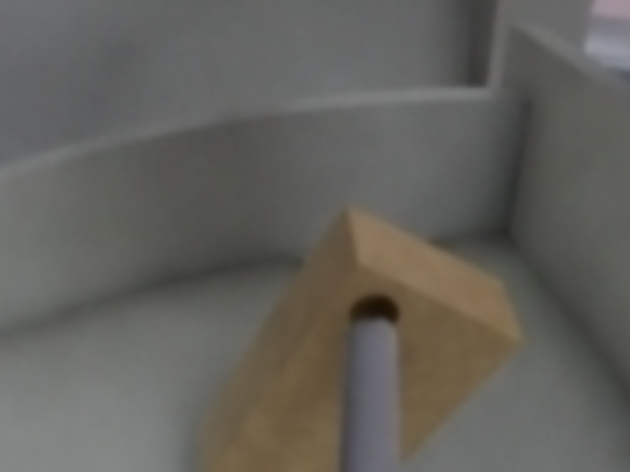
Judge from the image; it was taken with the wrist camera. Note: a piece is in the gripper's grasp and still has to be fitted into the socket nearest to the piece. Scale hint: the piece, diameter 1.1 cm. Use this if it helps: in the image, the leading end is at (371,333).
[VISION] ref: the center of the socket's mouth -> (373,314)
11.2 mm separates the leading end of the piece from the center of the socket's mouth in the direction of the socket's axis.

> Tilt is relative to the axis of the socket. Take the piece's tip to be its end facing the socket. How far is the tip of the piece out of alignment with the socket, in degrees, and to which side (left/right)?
6.0 degrees, right
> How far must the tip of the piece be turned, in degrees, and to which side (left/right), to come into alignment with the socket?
6.0 degrees, left
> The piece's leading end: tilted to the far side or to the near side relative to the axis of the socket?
Far side
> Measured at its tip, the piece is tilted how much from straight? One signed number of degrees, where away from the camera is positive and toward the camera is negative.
+8.8°
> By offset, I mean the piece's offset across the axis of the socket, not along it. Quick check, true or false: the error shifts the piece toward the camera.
True
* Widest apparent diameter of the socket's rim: 51 px
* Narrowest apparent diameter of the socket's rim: 38 px
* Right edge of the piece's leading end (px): (395,330)
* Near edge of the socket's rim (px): (369,295)
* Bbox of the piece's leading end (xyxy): [347, 313, 395, 352]
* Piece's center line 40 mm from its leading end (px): (369,436)
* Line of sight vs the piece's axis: 30.7°
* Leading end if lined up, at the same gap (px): (379,342)
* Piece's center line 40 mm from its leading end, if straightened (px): (395,455)
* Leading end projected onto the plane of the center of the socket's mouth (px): (366,305)
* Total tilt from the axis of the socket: 10.7°
